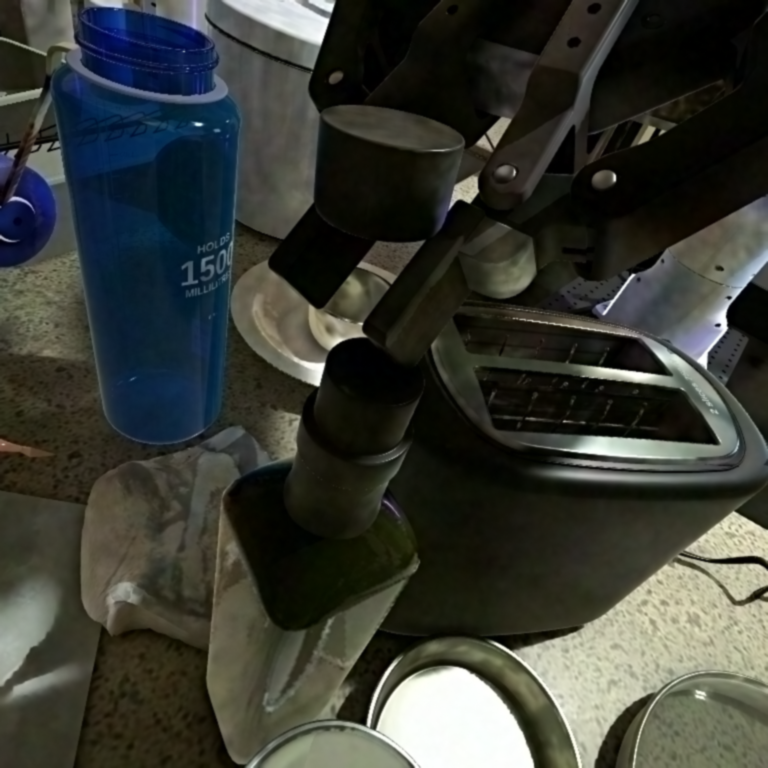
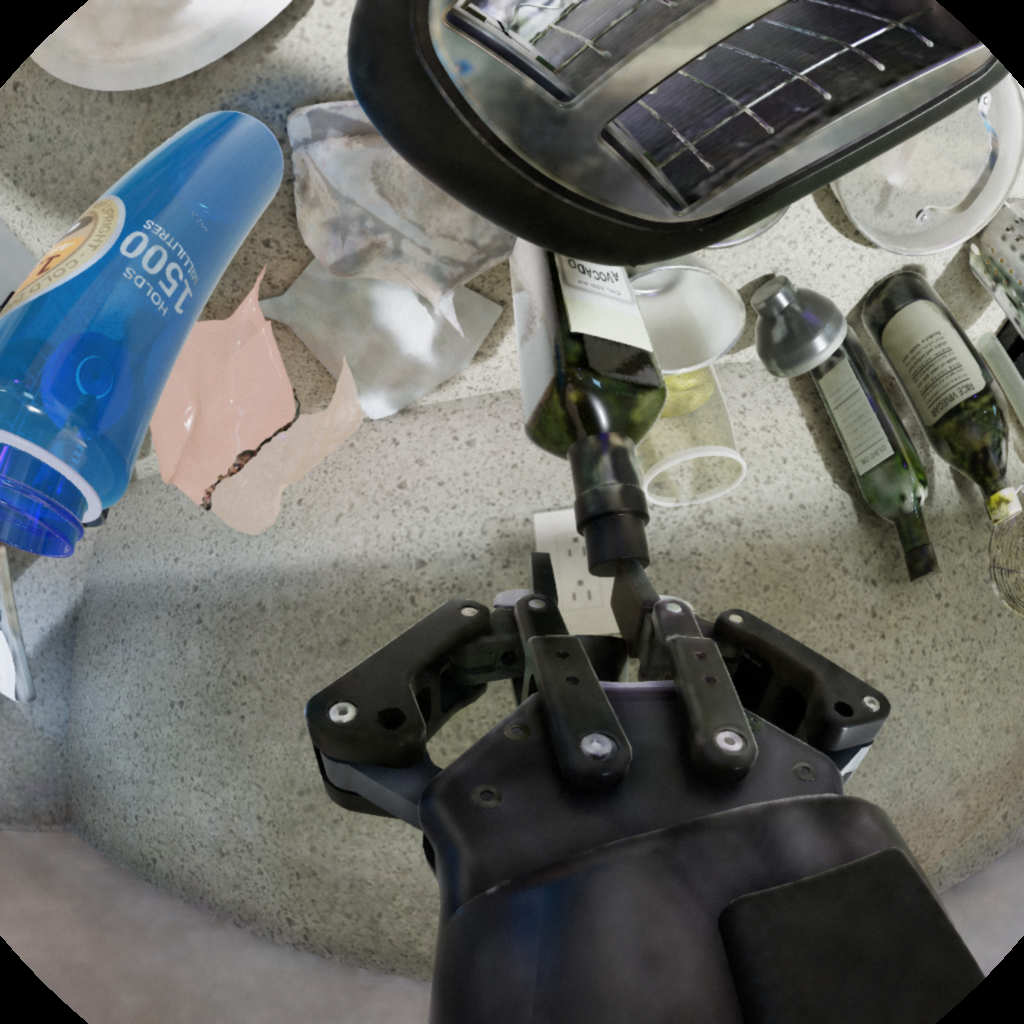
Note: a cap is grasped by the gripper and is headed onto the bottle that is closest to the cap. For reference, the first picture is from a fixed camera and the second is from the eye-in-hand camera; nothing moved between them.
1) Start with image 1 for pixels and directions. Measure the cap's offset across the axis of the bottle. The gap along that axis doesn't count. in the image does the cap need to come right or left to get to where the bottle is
right
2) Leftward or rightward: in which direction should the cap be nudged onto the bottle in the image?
Rightward
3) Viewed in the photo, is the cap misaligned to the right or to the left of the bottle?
Left
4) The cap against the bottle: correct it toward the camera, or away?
toward the camera
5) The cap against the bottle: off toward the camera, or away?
away
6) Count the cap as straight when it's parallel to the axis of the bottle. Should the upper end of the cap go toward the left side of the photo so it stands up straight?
No
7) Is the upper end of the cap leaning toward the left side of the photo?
Yes
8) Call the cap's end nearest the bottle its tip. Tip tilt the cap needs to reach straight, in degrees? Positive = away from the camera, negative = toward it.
+2°
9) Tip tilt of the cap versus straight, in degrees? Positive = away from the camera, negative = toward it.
-2°
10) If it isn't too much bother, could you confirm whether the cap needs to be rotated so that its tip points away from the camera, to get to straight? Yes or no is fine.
Yes
